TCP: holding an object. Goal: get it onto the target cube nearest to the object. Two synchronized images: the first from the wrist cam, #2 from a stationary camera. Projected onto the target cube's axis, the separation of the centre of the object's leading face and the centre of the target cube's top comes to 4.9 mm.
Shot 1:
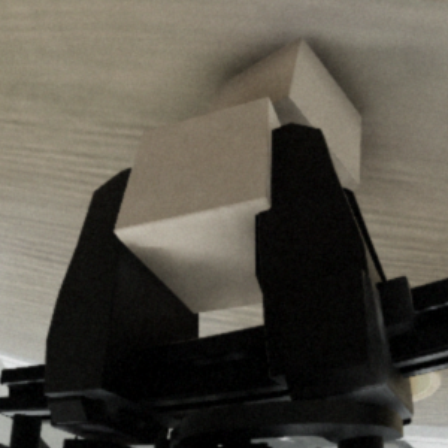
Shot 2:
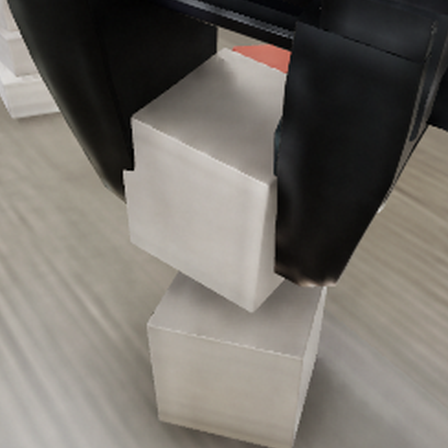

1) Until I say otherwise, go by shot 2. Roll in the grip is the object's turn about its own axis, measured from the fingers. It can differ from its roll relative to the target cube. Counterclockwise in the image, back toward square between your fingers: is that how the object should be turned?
Yes

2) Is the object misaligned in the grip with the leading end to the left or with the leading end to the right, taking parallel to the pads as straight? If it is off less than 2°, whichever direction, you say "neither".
neither

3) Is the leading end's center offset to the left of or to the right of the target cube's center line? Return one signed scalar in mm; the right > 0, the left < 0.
-2.4

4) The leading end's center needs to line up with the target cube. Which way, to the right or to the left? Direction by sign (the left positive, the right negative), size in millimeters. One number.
-2.4

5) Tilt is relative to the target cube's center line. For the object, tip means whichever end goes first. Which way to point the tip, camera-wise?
Toward the camera.

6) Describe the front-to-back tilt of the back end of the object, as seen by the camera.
Leaning toward the camera

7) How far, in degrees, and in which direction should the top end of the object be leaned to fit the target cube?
3° to the left

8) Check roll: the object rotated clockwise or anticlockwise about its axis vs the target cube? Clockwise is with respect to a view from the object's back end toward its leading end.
clockwise

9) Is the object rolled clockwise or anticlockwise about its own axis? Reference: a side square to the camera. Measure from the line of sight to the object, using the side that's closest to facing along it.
clockwise

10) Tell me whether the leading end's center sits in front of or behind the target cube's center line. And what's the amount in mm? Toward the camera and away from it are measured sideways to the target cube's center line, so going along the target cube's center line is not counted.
10.3 mm behind

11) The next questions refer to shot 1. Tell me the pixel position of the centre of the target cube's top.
(274, 167)

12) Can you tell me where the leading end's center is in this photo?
(228, 162)

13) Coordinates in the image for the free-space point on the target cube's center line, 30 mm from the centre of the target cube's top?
(251, 268)

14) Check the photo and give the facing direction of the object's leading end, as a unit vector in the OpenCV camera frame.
[0.07, -0.69, 0.72]

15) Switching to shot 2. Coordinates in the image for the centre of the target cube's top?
(245, 289)

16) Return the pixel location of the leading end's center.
(234, 236)

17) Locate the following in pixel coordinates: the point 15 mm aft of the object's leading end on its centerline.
(238, 174)

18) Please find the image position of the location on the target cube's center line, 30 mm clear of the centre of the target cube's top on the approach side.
(249, 143)

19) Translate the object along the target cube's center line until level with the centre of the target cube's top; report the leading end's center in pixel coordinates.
(234, 256)

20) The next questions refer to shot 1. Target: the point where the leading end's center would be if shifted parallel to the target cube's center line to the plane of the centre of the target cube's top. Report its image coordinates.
(232, 149)
